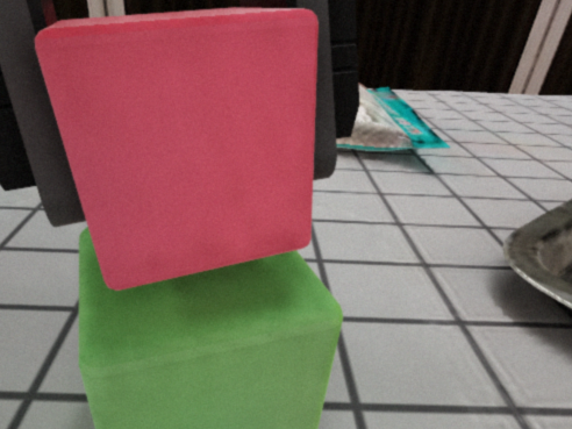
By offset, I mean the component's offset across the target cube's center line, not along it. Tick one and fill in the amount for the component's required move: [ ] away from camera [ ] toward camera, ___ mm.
Away from camera, 2.6 mm
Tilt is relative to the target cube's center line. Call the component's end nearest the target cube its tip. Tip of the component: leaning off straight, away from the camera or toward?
Toward
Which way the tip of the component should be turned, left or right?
It should be turned to the left.
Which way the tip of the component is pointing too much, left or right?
It points too much to the right.
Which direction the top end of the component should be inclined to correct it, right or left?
It should be inclined to the right.
